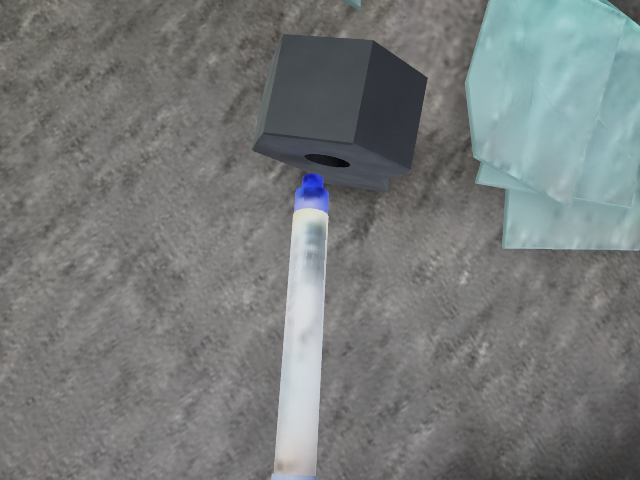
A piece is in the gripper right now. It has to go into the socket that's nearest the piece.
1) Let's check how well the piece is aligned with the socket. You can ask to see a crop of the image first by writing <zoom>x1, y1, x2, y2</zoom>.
<zoom>240, 110, 400, 270</zoom>
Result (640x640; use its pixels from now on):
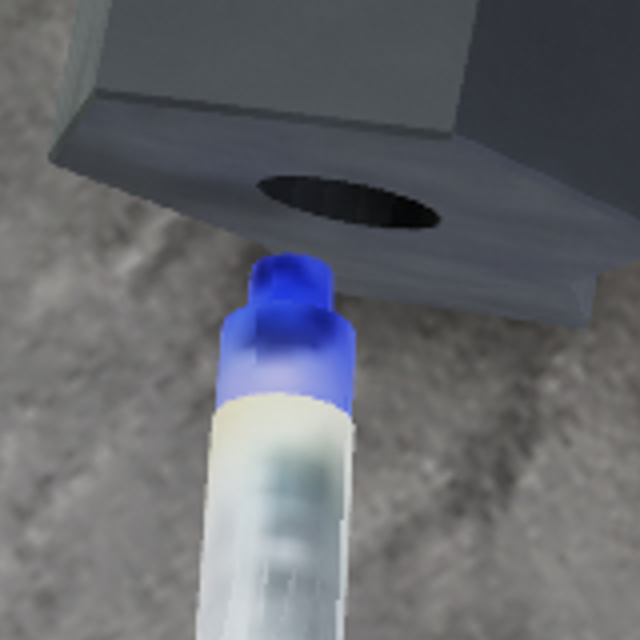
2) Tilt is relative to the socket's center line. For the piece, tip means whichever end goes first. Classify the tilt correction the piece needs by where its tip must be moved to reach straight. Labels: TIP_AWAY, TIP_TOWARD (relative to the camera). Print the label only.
TIP_TOWARD
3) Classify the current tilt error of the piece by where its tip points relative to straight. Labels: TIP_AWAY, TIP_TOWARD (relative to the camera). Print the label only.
TIP_AWAY
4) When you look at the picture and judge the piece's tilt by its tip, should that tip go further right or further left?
The tip should go further right.
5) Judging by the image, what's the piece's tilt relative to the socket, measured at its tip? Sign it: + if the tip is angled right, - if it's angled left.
-7°
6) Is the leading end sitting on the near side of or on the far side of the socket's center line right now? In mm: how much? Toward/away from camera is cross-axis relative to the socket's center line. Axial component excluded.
1.9 mm to the far side
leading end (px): (292, 274)
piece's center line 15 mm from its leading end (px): (281, 445)
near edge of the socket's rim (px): (354, 182)
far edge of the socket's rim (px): (344, 222)
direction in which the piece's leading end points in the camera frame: [0.05, -0.92, 0.38]
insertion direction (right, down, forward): [0.19, -0.98, 0.07]
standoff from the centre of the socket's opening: 6.1 mm
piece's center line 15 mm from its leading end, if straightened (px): (255, 457)
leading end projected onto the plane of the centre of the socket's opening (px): (306, 200)
